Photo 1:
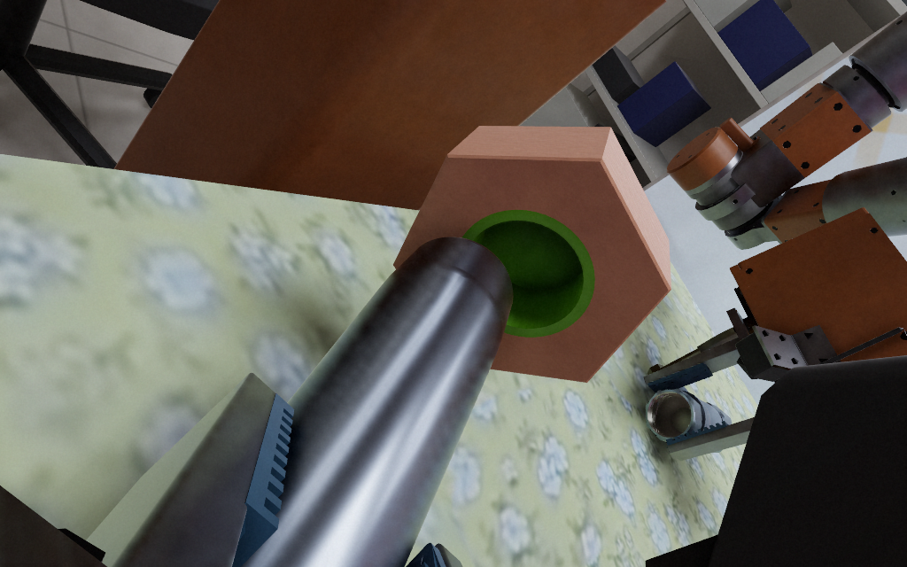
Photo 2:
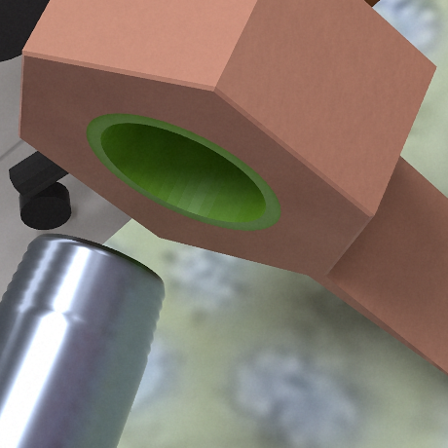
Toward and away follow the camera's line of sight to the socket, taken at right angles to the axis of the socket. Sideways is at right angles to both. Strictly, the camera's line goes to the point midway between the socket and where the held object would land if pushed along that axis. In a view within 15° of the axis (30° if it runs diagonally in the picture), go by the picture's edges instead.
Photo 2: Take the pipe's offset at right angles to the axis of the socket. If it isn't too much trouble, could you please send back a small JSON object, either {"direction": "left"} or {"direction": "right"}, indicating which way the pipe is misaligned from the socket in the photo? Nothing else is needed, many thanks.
{"direction": "left"}
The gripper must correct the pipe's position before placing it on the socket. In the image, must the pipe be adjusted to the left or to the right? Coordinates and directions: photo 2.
To the right
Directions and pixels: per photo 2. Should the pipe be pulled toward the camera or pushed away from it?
pulled
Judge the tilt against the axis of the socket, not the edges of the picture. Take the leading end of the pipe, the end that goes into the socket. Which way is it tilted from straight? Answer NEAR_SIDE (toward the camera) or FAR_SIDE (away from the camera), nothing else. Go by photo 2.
NEAR_SIDE
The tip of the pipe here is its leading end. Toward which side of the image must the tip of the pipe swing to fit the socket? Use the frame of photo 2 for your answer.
Right
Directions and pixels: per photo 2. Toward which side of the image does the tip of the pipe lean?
Left
